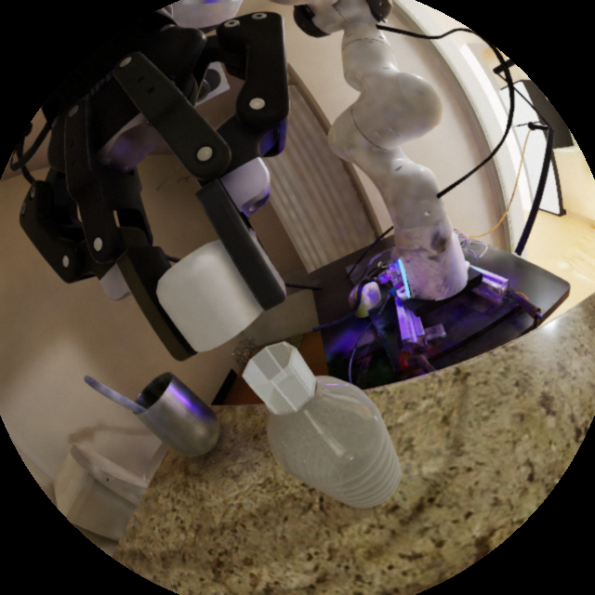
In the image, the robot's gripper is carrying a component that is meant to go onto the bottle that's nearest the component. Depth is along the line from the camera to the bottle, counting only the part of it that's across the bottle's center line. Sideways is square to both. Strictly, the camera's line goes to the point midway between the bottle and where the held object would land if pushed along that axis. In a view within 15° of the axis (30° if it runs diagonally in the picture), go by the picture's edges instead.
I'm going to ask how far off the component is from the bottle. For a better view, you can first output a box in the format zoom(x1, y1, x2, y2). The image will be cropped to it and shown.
zoom(120, 200, 350, 430)
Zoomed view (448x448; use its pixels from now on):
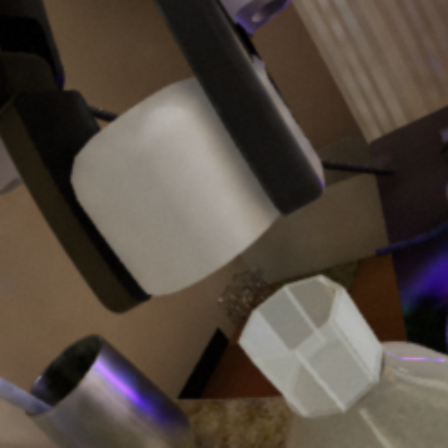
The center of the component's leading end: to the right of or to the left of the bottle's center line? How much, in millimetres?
Left, 2.3 mm
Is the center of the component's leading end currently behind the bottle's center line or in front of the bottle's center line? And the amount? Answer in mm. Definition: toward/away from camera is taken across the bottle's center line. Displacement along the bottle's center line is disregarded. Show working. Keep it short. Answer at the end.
Bottom at (214, 236), bottle at (288, 315)
Gap along the axis ≈ 22.4 mm
Pushed straight on, it lands at (286, 332)
Its miss has a component of 11.6 px toward the viewer
Scale that way ≈ 2.83 px/mm
Offset = 11.6 / 2.83 = 4.1 mm
Answer: In front, 4.1 mm
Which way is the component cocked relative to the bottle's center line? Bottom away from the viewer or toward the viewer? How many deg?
Toward, 1°
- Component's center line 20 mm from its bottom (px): (143, 131)
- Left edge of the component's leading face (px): (144, 287)
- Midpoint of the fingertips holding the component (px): (222, 240)
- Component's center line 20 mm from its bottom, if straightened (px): (144, 130)
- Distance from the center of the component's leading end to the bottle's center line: 4.7 mm
